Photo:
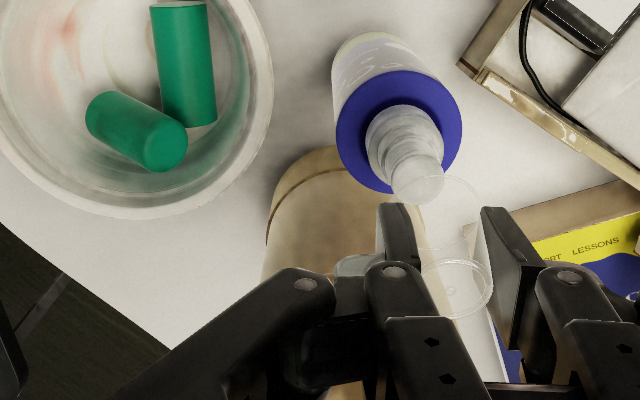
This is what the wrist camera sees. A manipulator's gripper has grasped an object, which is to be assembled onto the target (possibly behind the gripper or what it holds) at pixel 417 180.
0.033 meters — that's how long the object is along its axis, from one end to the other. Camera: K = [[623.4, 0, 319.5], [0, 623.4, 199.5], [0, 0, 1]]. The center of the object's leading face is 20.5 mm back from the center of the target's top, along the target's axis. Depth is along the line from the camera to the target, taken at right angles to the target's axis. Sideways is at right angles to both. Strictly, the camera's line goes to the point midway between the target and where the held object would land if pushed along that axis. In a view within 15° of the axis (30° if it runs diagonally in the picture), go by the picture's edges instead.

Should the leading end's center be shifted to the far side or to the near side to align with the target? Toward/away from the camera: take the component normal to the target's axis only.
Near side
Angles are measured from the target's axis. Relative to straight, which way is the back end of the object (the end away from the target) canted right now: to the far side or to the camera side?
Far side
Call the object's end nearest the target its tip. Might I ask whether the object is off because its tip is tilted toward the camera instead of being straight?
Yes
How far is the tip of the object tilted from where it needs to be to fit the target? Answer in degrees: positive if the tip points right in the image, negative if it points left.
+5.9°
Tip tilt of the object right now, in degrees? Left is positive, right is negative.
-5.9°
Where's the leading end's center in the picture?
(433, 213)
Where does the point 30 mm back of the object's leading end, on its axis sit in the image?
(448, 283)
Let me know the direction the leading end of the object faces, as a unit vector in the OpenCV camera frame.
[0.02, -0.57, 0.82]
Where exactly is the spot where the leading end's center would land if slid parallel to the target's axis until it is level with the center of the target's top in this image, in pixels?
(423, 187)
